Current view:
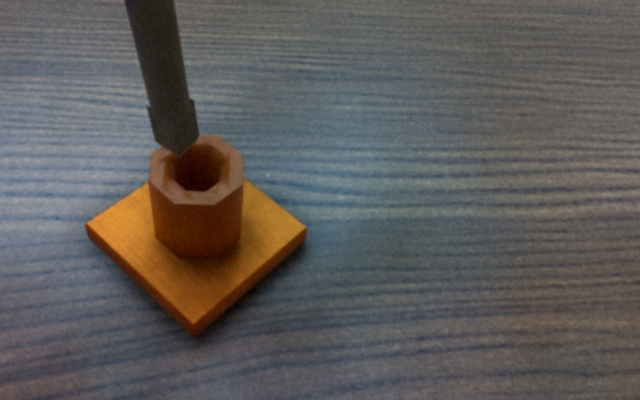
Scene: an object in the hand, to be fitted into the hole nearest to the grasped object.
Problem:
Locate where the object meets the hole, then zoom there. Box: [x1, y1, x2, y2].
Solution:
[40, 50, 290, 300]
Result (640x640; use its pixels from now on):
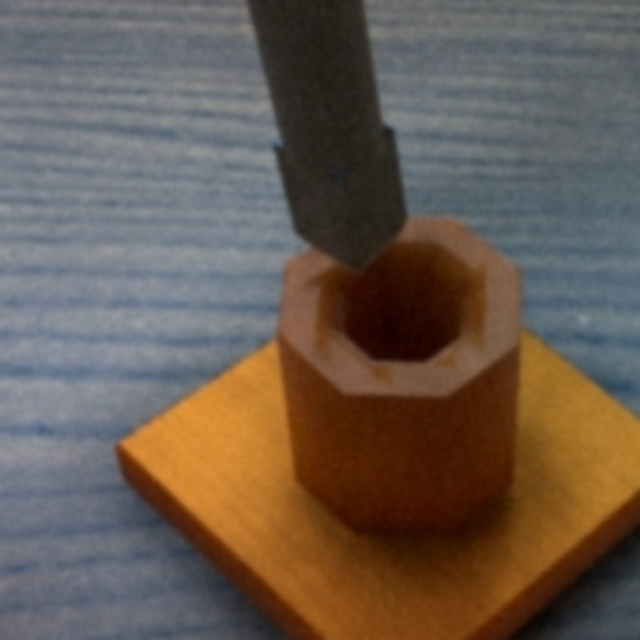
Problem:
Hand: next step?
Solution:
Swing the object's back end 4° to the right and 4° away from the viewer, pivoting on its bottom. Move the object 4.5 mm to the right and 5.6 mm away from the viewer. Then slide it straight in.
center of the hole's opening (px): (402, 301)
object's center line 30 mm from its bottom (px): (311, 22)
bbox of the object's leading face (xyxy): [304, 204, 405, 282]
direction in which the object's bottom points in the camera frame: [-0.07, 0.54, 0.84]
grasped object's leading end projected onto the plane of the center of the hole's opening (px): (361, 342)
